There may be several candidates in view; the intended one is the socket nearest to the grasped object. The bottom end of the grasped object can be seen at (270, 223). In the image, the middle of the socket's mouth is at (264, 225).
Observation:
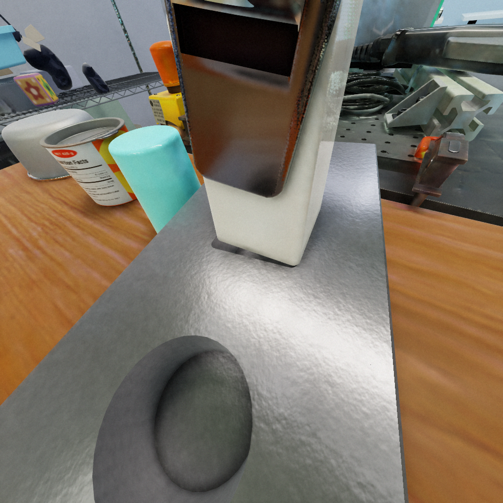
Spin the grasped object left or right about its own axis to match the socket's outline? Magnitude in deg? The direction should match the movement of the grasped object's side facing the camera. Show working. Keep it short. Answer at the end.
Across its lower end, its midline runs from (235, 214) to (310, 234)
Matched to the socket, that would run from (234, 216) to (311, 231)
So it's rolled about 6° left
Final answer: Right, 6°
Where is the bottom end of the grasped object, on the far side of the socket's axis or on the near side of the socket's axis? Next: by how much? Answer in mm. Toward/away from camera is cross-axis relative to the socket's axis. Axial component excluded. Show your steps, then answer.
Lower end at (270, 223), socket at (264, 225)
Gap along the axis ≈ 2.7 mm
Pushed straight in, it lands at (270, 228)
Its miss has a component of 2.7 px to the near side
Scale that way ≈ 1.56 px/mm
Offset = 2.7 / 1.56 = 1.7 mm
Final answer: Near side, 1.7 mm
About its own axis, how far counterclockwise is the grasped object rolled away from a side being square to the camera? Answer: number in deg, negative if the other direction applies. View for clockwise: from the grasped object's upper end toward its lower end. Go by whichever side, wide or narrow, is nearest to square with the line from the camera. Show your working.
Across its lower end, its midline runs from (235, 214) to (310, 234)
Square to the camera, that would run from (231, 224) to (311, 223)
So it's rolled about 22° clockwise
Final answer: -22
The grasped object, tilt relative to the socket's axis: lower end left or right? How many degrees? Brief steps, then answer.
Lower end at (270, 223)
10 mm back along its center line: (270, 205)
If it were straight, that would be at (270, 205)
The difference has a component of 0.0 px left
At about 2.57 px/mm, that's 0.0 / 2.57 = 0.0 mm
Its upper end leans asin(0.0 / 10) = 0° that way
Final answer: 0°
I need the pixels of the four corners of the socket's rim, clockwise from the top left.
(241, 196), (312, 207), (296, 269), (209, 246)
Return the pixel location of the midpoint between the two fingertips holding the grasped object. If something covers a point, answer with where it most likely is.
(264, 150)
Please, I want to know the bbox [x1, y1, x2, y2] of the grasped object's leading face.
[215, 192, 320, 269]
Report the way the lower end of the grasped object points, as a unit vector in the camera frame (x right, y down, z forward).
[0.08, 0.59, 0.80]
